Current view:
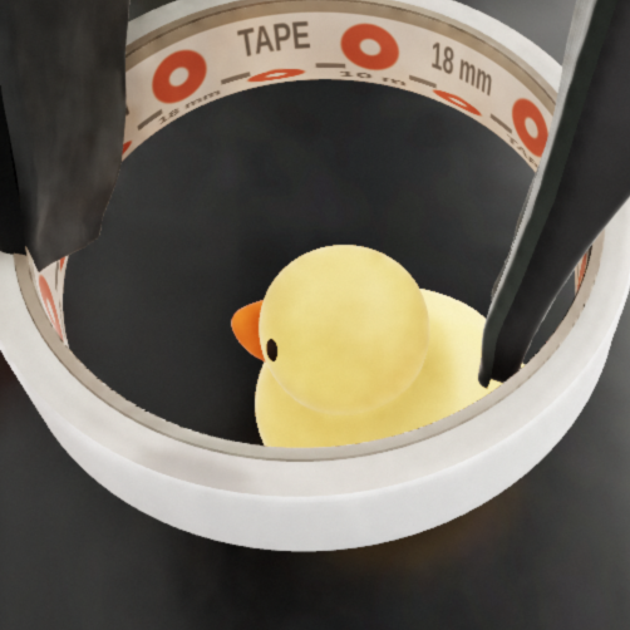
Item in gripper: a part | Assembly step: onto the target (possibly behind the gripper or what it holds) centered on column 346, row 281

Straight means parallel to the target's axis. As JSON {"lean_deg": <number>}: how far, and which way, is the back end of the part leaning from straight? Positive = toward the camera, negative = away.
{"lean_deg": 3}
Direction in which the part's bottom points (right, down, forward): [-0.07, 0.58, 0.81]
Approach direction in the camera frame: [-0.11, 0.62, 0.77]

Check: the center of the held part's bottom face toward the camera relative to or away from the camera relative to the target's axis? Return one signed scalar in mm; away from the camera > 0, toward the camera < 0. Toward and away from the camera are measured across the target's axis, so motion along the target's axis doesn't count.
-1

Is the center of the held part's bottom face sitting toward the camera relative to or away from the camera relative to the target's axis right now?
Toward

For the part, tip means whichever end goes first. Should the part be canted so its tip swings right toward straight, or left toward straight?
Left
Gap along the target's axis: 6 mm
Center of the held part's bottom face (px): [324, 263]
